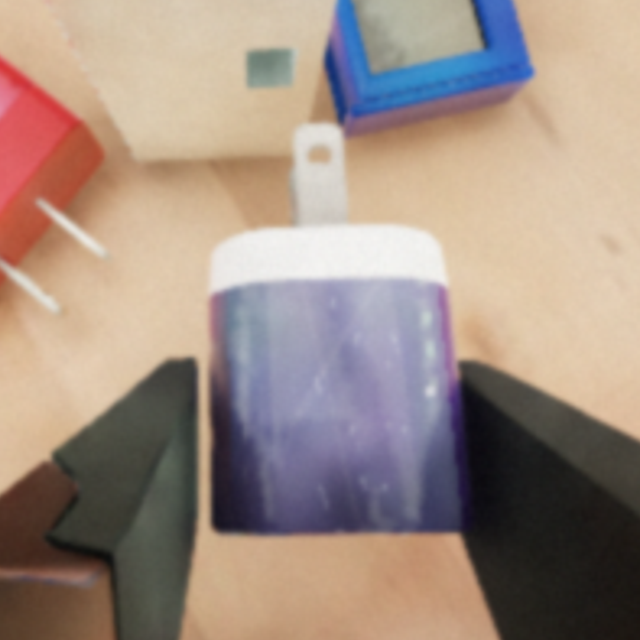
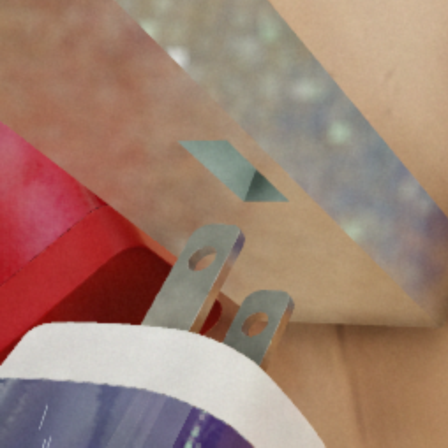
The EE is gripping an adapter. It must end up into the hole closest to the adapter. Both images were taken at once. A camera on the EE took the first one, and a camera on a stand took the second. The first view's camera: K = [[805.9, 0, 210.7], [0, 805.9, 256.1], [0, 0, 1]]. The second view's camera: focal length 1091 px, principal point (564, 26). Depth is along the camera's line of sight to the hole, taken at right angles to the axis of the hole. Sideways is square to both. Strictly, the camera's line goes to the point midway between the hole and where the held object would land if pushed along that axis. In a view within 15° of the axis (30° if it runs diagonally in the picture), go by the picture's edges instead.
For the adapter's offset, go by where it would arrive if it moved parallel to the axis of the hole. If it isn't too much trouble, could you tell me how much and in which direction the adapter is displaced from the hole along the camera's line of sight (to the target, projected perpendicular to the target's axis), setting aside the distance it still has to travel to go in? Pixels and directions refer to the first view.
1.7 mm away from the camera
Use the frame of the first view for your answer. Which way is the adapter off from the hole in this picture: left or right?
right
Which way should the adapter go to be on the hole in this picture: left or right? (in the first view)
left
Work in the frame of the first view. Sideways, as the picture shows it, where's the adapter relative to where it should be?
Too far right
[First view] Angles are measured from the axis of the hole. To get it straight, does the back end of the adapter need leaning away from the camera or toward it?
Away from the camera
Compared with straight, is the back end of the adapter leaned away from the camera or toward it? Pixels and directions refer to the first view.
Toward the camera
